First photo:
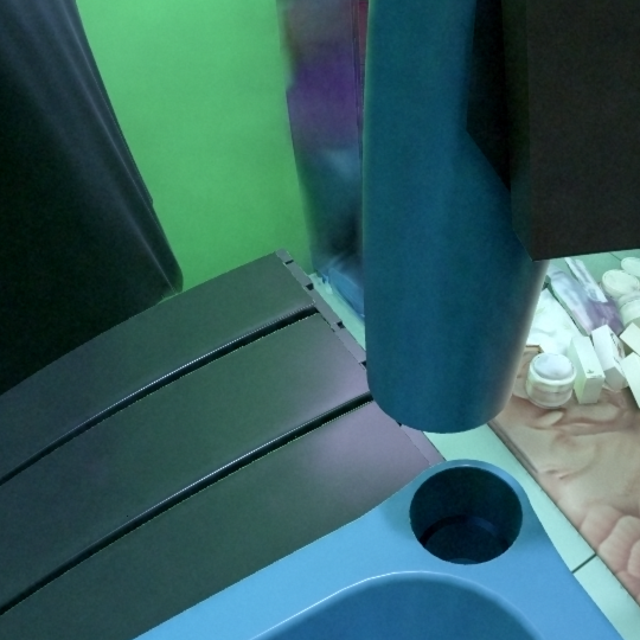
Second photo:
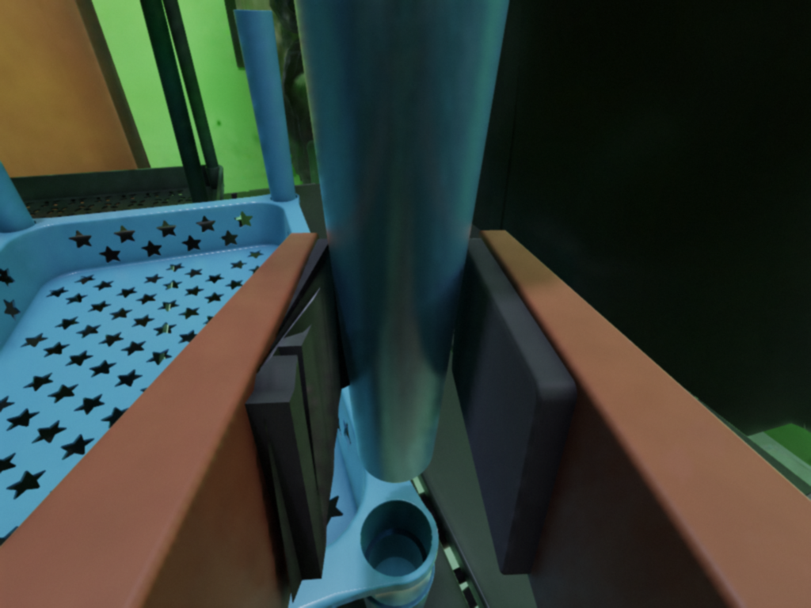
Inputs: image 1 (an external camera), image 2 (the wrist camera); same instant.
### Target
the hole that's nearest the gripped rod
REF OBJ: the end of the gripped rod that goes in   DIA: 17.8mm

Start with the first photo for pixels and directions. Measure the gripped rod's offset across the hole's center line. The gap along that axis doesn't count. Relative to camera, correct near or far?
Far
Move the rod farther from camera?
Yes
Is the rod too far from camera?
No
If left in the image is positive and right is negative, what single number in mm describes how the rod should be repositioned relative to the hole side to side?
-4.4 mm
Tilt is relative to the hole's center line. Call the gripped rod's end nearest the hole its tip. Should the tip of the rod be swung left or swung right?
It should be swung right.
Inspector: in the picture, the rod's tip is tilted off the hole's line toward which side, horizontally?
Left
